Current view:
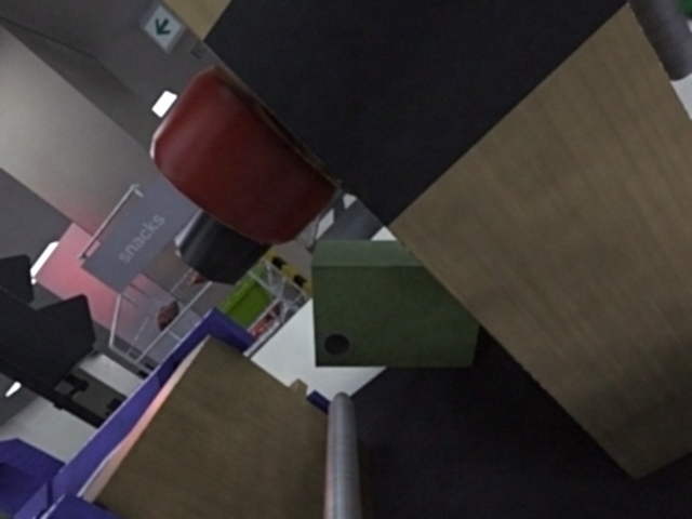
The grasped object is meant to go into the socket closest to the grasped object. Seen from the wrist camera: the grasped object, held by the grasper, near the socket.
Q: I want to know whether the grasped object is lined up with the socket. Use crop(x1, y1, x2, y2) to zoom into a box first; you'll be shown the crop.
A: crop(260, 290, 450, 480)
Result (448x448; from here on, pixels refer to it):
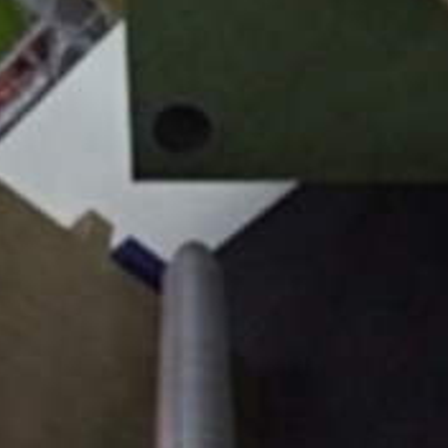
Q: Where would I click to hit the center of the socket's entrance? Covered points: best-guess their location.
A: [182, 129]
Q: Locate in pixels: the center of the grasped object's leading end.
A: [193, 254]
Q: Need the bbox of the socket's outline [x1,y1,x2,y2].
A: [151, 103, 212, 154]
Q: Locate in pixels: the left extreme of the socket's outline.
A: [151, 129]
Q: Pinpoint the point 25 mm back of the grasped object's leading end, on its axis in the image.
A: [195, 409]
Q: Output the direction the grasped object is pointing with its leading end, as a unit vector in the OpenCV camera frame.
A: [-0.02, -0.21, 0.98]
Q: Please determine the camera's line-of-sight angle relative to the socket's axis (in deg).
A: 36°
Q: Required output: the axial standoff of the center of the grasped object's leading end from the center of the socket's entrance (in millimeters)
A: 20.2 mm
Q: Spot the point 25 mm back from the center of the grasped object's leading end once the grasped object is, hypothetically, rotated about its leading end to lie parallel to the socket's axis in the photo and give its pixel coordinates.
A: [191, 437]
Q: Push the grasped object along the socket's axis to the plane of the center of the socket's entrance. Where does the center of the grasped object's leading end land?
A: [194, 159]
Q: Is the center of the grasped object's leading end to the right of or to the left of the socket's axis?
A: right
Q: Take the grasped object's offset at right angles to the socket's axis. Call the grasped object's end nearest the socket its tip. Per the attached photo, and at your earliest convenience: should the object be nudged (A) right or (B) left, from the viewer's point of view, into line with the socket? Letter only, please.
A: B
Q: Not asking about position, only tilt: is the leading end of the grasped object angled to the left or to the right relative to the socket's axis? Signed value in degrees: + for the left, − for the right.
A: +1
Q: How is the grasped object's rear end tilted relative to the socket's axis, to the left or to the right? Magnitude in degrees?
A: right, 1°
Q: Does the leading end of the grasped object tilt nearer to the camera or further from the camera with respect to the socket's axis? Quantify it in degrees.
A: further, 9°
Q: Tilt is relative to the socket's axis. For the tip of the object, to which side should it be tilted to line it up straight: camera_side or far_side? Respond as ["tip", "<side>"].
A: ["tip", "camera_side"]
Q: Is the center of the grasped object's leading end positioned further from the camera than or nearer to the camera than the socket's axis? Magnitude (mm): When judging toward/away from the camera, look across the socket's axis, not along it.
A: further, 5.9 mm
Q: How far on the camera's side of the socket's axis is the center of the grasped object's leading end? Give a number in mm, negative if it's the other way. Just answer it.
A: -5.9
